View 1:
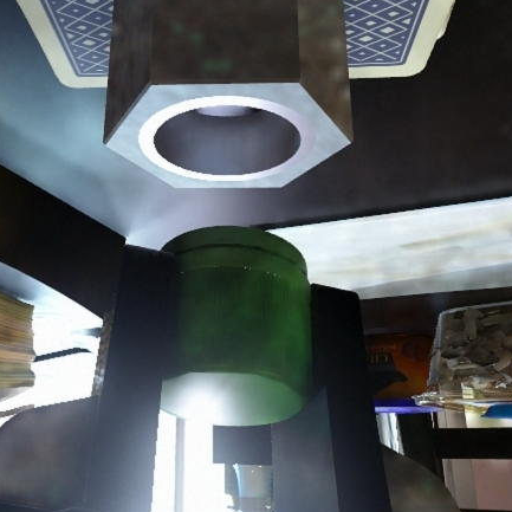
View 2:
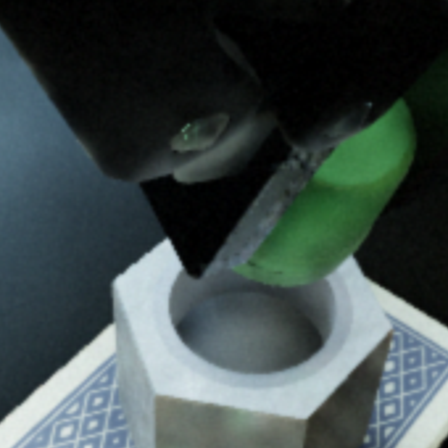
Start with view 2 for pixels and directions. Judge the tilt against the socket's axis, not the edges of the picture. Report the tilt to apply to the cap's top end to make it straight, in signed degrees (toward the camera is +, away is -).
-8°

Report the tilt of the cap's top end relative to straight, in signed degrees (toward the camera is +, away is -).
+8°

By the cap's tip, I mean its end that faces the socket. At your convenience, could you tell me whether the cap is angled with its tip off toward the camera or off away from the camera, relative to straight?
Away

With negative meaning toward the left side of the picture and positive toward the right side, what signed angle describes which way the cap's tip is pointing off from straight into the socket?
-14°

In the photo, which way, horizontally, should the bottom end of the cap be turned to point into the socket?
Right

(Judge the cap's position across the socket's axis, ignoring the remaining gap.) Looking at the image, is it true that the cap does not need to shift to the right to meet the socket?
Yes

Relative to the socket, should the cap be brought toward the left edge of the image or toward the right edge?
It should be brought toward the left edge.

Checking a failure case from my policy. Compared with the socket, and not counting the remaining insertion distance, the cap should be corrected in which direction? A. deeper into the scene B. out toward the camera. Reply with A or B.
A

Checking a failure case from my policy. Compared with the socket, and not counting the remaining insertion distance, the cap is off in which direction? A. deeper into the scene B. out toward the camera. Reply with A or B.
B
